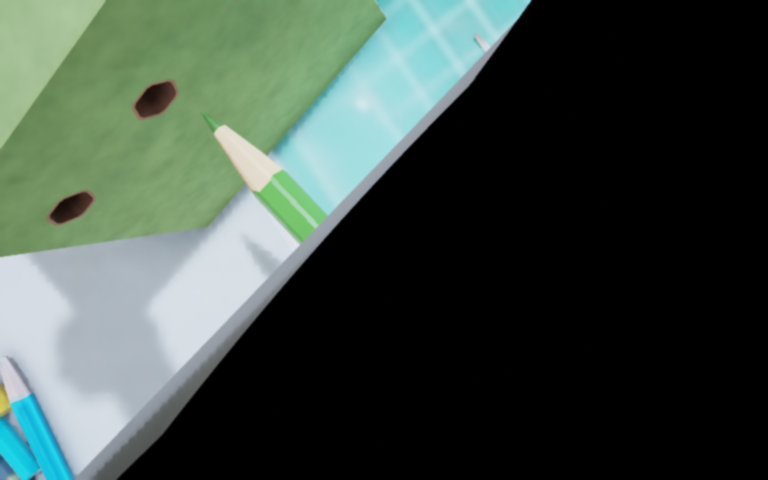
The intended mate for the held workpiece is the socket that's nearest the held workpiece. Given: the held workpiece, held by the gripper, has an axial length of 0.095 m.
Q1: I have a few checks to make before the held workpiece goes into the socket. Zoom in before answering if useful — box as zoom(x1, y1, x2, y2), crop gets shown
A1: zoom(80, 10, 330, 260)
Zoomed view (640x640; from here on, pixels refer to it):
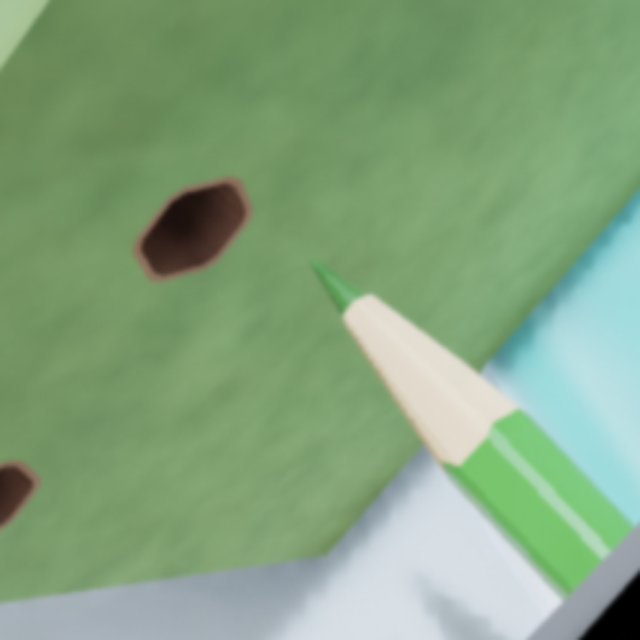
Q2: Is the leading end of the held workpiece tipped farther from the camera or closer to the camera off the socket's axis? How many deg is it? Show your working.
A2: If it were straight, the held workpiece would be seen about 63° from end-on
It's seen about 63° from end-on
Its tail end leans 63 - 63 = 0°
=> 0°
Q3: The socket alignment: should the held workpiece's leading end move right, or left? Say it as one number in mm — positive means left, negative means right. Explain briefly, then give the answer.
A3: Leading end at (312, 260), socket at (195, 230)
Gap along the axis ≈ 6.9 mm
Pushed straight in, it lands at (252, 198)
Its miss has a component of 63.2 px right
Scale that way ≈ 13.26 px/mm
Offset = 63.2 / 13.26 = 4.8 mm
=> 4.8
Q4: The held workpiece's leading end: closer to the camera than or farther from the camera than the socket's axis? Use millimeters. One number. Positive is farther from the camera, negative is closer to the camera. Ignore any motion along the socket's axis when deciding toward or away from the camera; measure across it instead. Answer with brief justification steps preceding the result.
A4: Leading end at (312, 260), socket at (195, 230)
Gap along the axis ≈ 6.9 mm
Pushed straight in, it lands at (252, 198)
Its miss has a component of 13.7 px farther from the camera
Scale that way ≈ 7.51 px/mm
Offset = 13.7 / 7.51 = 1.8 mm
=> 1.8
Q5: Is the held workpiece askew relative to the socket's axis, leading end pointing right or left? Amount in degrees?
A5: 1° right
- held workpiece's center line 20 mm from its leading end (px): (488, 446)
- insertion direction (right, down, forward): [-0.70, -0.71, 0.07]
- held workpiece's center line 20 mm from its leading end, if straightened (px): (491, 445)
